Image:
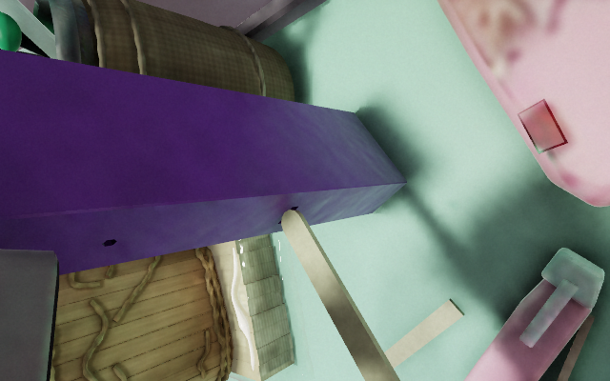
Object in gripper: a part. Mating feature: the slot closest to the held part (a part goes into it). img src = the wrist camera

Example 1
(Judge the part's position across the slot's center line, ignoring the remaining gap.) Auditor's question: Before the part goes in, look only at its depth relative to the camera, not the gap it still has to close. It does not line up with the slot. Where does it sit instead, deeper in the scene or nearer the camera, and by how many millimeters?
Nearer the camera, 5.0 mm
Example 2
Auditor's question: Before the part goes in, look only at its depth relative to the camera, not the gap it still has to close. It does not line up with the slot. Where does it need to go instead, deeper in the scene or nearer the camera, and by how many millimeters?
Deeper in the scene, 5.0 mm
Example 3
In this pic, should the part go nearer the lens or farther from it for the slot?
Farther
